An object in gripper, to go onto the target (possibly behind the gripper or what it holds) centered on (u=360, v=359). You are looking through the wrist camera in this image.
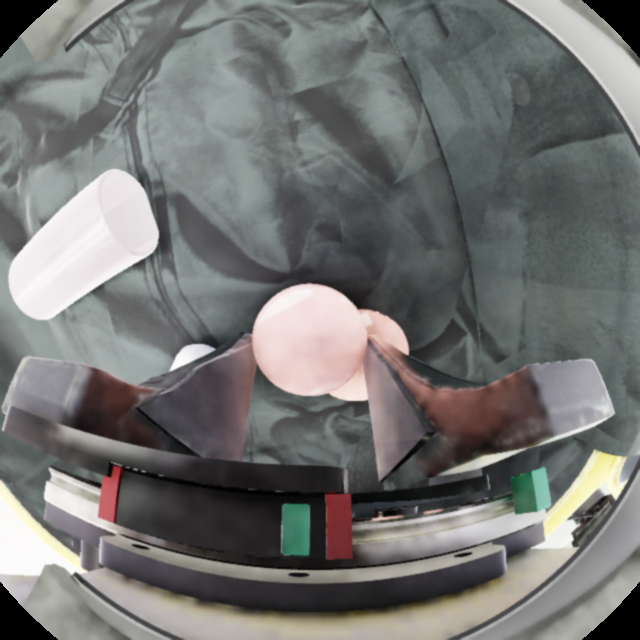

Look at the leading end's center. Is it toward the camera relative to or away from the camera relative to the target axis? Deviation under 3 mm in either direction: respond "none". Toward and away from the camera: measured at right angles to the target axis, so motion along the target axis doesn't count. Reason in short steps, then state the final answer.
Leading end at (309, 339), target at (360, 359)
Gap along the axis ≈ 7.9 mm
Pushed straight on, it lands at (309, 334)
Its miss has a component of 35.4 px toward the camera
Scale that way ≈ 1.67 px/mm
Offset = 35.4 / 1.67 = 21.2 mm
Final answer: toward
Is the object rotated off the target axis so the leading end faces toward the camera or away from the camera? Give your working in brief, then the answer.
If it were straight, the object would be seen about 22° from end-on
It's seen about 16° from end-on
Its tail end leans 22 - 16 = 6° toward the camera, so its leading end points away from the camera
Final answer: away
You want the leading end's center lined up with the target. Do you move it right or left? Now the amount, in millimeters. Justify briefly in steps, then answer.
Leading end at (309, 339), target at (360, 359)
Gap along the axis ≈ 7.9 mm
Pushed straight on, it lands at (309, 334)
Its miss has a component of 44.9 px left
Scale that way ≈ 1.83 px/mm
Offset = 44.9 / 1.83 = 24.5 mm
Final answer: right, 24.5 mm
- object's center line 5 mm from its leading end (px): (309, 342)
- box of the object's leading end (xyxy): [254, 284, 364, 389]
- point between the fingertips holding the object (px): (309, 331)
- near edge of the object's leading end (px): (297, 285)
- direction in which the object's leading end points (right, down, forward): [-0.04, -0.20, 0.98]
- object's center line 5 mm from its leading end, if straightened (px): (309, 343)
